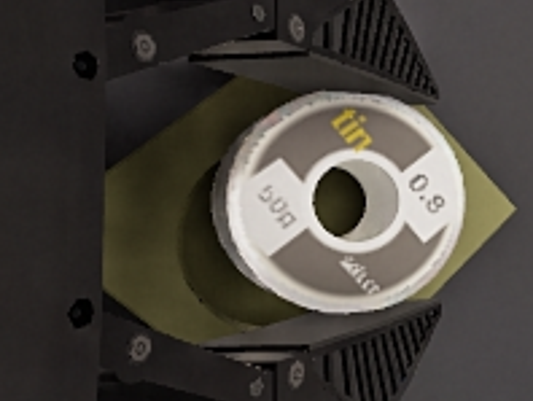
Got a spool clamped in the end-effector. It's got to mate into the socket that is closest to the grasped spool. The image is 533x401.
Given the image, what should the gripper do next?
Tilt the spool's tail end 2° left, pivoting on its leading end. Shift the spool 6.9 mm left and 9.9 mm down in the image. Then guide it straight in.
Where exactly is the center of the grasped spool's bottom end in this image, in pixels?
(328, 202)
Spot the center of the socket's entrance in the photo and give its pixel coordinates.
(298, 236)
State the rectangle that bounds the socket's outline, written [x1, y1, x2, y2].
[176, 135, 402, 338]
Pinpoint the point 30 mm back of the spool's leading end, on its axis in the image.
(357, 202)
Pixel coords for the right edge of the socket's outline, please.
(403, 232)
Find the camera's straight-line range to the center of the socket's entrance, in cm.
23.0 cm
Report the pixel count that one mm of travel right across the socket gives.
3.9
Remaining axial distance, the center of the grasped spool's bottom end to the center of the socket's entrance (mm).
Can't tell exactly when looking along the axis: roughly 1 to 25 mm. A side view would help.
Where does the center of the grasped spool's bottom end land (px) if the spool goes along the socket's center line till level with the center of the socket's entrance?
(325, 201)
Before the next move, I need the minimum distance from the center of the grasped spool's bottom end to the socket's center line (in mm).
12.0 mm
